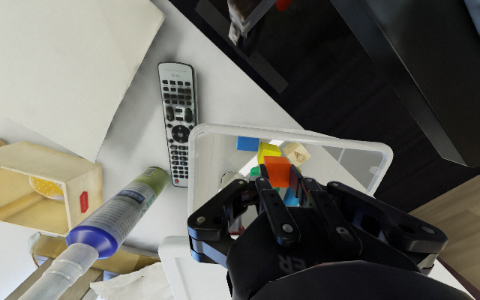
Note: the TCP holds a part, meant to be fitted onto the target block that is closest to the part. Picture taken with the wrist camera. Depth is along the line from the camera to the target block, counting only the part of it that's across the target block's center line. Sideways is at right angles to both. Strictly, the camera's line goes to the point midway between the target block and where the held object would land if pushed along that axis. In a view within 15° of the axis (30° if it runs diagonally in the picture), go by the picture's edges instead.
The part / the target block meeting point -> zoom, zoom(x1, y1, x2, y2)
zoom(210, 110, 310, 210)
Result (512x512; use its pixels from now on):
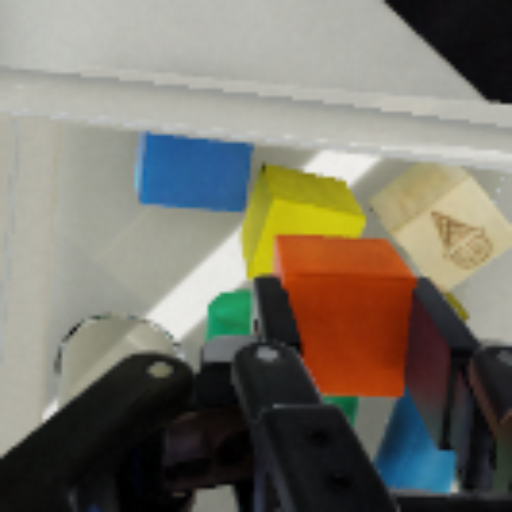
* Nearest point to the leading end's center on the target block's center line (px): (336, 316)
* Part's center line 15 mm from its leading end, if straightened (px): (339, 320)
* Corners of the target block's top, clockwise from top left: (273, 196), (369, 217), (338, 299), (247, 281)
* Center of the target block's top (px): (306, 249)
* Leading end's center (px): (326, 289)

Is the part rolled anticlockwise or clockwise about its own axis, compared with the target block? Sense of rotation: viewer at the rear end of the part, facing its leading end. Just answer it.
Anticlockwise

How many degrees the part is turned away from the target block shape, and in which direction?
12° counterclockwise
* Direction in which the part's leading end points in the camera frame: [0.05, -0.27, 0.96]

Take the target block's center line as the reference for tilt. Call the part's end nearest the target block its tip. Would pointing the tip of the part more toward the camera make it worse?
No
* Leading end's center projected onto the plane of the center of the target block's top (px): (298, 226)

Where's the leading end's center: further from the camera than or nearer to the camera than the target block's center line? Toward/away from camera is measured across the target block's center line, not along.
Nearer
